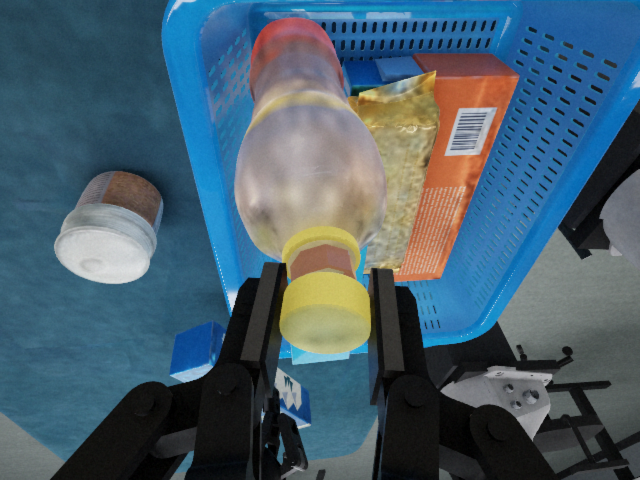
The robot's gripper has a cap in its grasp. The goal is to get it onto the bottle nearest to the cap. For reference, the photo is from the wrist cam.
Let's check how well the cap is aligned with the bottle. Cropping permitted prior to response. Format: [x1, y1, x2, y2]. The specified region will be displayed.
[290, 210, 430, 350]
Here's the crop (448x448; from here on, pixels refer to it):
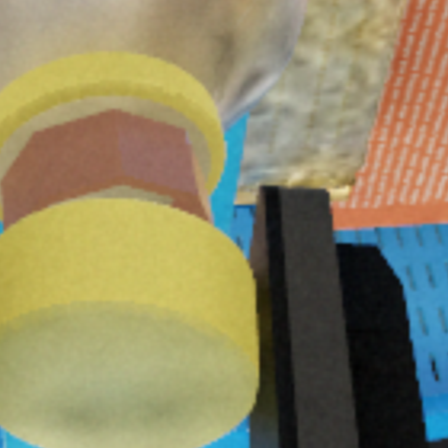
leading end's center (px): [116, 280]
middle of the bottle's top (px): [112, 246]
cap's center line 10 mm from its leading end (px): [113, 361]
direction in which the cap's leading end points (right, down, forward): [0.05, -0.70, 0.71]
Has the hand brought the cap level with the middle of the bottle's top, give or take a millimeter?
no
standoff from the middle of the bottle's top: 6 mm
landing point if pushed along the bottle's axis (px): [110, 233]
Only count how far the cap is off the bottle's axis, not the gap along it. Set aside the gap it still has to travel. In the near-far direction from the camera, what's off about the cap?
It's too near the camera.
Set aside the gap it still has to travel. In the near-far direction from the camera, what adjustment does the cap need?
Move it farther from the camera.
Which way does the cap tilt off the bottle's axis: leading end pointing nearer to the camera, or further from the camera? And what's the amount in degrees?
1° further
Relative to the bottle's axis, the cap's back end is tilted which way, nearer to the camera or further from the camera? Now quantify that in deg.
1° nearer
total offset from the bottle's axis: 2 mm
